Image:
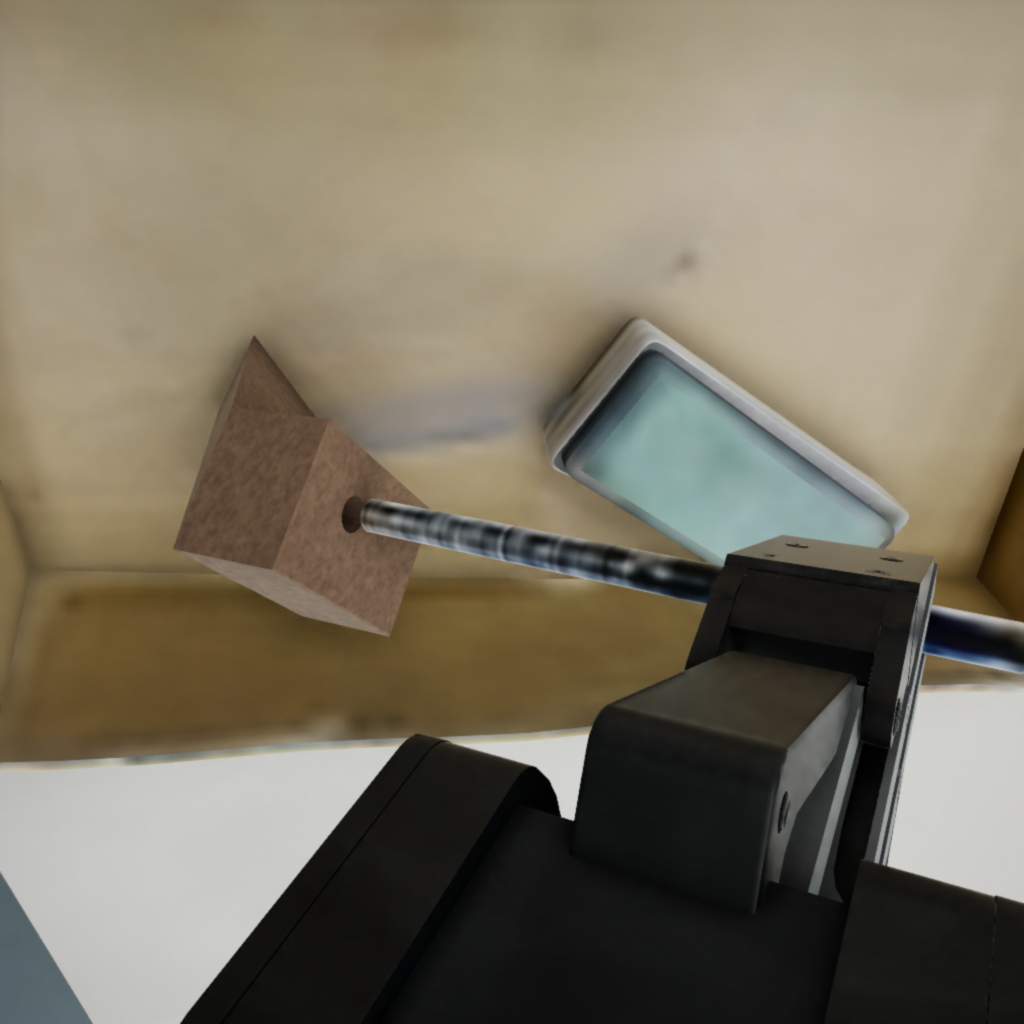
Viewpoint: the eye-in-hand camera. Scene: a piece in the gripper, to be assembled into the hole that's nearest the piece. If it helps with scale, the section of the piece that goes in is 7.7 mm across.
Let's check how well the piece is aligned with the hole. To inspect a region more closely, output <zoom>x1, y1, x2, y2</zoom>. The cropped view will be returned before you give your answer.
<zoom>290, 400, 500, 610</zoom>
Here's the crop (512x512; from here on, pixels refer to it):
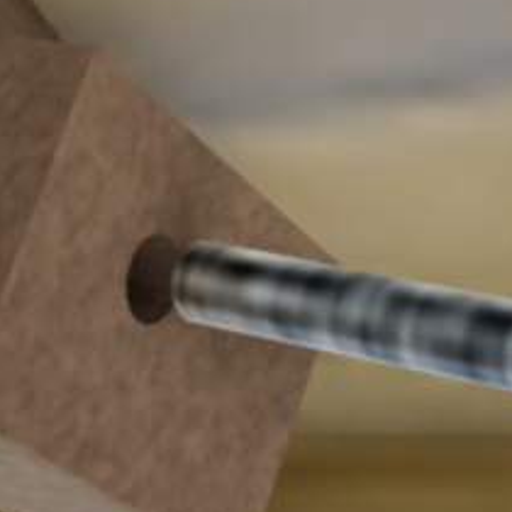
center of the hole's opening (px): [154, 279]
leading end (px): [191, 279]
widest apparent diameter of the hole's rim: 93 px
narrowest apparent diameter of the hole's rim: 54 px
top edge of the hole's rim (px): [162, 233]
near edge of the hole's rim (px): [127, 274]
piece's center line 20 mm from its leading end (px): [363, 314]
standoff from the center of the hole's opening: 3.1 mm
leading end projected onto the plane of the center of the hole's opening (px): [164, 274]
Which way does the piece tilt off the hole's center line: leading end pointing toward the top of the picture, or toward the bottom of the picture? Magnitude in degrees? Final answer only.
2° up
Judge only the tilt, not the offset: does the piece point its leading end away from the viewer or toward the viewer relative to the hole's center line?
away
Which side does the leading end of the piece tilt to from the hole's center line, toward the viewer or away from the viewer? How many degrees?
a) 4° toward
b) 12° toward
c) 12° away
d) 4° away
d
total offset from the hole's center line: 1.6 mm
